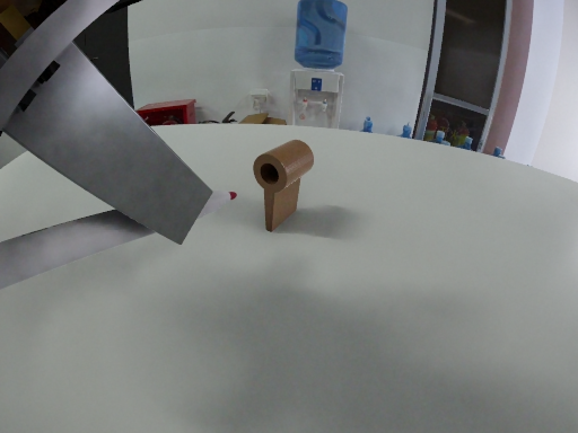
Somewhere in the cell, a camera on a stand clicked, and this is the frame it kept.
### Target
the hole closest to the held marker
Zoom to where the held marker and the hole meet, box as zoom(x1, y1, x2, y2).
zoom(200, 140, 320, 260)
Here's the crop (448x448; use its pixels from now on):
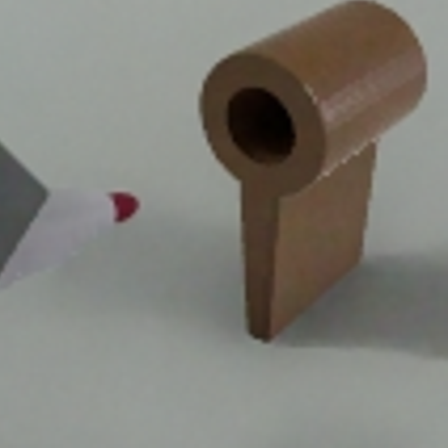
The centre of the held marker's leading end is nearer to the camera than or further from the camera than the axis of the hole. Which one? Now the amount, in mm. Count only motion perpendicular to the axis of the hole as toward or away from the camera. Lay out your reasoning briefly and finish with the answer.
Leading end at [136, 203], hole at [259, 126]
Gap along the axis ≈ 24.4 mm
Pushed straight in, it lands at [241, 138]
Its miss has a component of 21.7 px further from the camera
Scale that way ≈ 4.73 px/mm
Offset = 21.7 / 4.73 = 4.6 mm
Answer: Further, 4.6 mm
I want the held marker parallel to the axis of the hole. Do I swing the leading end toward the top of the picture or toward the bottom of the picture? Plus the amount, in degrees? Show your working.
Leading end at [136, 203]
20 mm back along its center line: [30, 230]
If it were straight, that would be at [31, 269]
The difference has a component of 33.3 px toward the top of the picture
At about 8.01 px/mm, that's 33.3 / 8.01 = 4.2 mm
Its rear end leans asin(4.2 / 20) = 12° that way, so its leading end points toward the bottom of the picture
Answer: Up, 12 degrees
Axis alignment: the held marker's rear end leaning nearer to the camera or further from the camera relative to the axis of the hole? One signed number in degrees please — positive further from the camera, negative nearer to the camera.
-11
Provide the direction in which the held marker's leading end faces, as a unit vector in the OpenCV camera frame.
[0.49, -0.23, 0.84]
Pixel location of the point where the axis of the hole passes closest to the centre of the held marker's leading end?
[153, 191]
